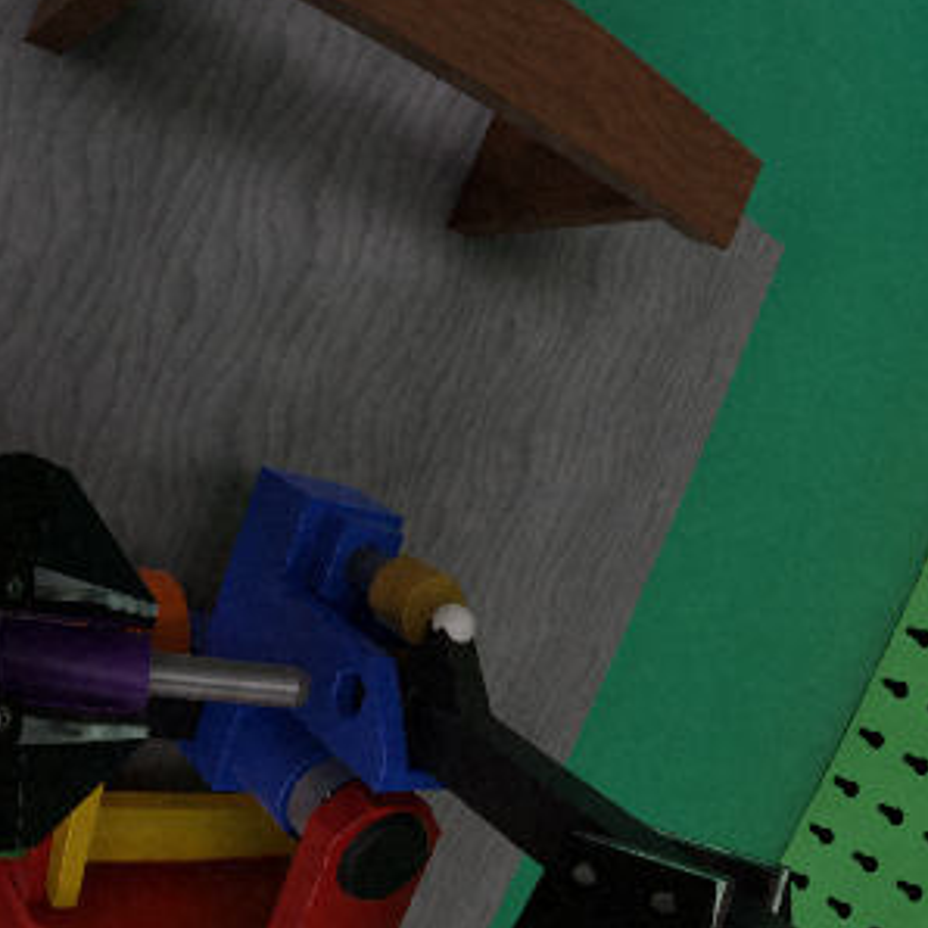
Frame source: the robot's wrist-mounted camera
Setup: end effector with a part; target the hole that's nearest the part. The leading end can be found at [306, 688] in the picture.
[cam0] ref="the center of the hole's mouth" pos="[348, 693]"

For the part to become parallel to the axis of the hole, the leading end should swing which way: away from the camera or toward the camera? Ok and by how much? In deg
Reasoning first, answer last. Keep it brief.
If it were straight, the part would be seen about 55° from end-on
It's seen about 77° from end-on
Its back end leans 77 - 55 = 22° away from the camera, so its leading end points toward the camera
Final answer: away, 22°
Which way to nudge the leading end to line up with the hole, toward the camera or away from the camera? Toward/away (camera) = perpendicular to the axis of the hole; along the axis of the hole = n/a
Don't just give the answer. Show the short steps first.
Leading end at [306, 688], hole at [348, 693]
Gap along the axis ≈ 4.5 mm
Pushed straight in, it lands at [325, 689]
Its miss has a component of 23.1 px away from the camera
Scale that way ≈ 3.19 px/mm
Offset = 23.1 / 3.19 = 7.2 mm
Final answer: toward
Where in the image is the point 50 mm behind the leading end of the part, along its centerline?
[41, 660]
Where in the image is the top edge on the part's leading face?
[307, 669]
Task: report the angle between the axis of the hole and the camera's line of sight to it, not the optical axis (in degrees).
52°
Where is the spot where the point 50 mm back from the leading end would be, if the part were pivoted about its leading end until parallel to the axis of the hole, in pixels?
[59, 663]
